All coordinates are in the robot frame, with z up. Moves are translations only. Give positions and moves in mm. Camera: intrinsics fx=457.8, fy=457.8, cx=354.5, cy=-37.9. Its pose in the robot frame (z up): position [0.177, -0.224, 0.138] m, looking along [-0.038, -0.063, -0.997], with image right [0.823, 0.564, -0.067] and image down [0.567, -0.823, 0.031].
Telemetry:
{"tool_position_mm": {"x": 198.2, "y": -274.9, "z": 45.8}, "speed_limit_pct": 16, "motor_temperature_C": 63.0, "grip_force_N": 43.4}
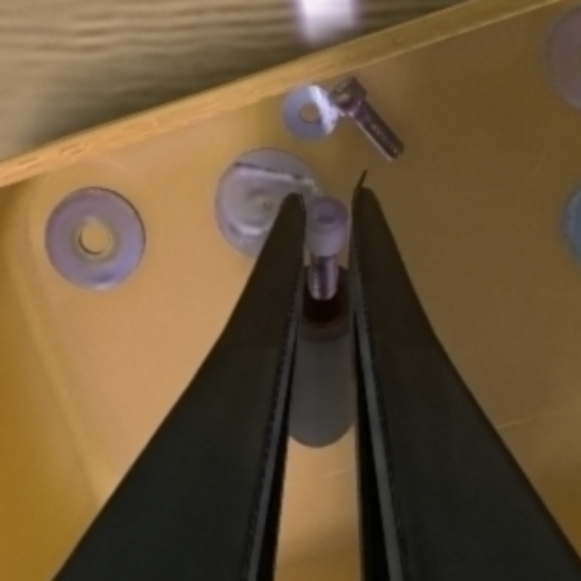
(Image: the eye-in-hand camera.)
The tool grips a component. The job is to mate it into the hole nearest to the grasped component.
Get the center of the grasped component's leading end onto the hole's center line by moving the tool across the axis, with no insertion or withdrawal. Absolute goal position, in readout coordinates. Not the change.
{"x": 198.1, "y": -274.9, "z": 45.8}
